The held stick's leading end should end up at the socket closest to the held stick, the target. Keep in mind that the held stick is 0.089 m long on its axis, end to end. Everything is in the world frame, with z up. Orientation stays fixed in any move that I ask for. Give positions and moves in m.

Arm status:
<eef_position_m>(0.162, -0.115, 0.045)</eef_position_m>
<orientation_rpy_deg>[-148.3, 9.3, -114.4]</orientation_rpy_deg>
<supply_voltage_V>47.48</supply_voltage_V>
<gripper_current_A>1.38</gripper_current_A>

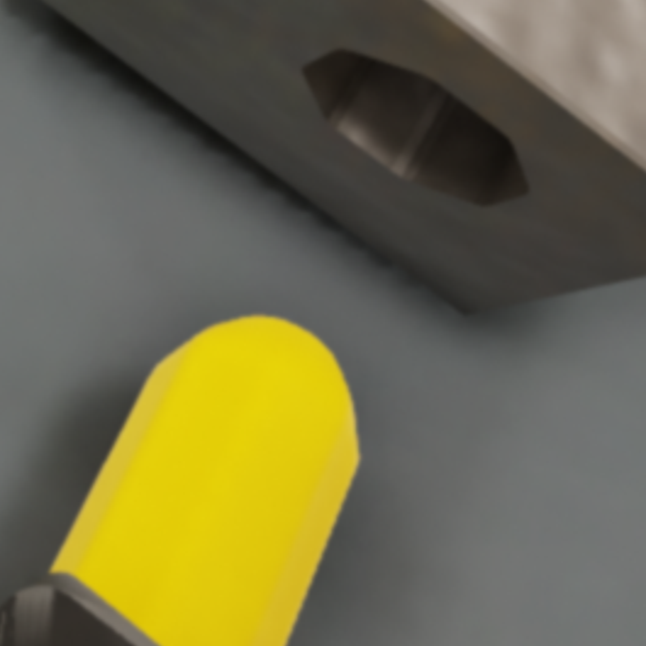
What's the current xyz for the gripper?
(0.162, -0.115, 0.045)

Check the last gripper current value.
1.38 A
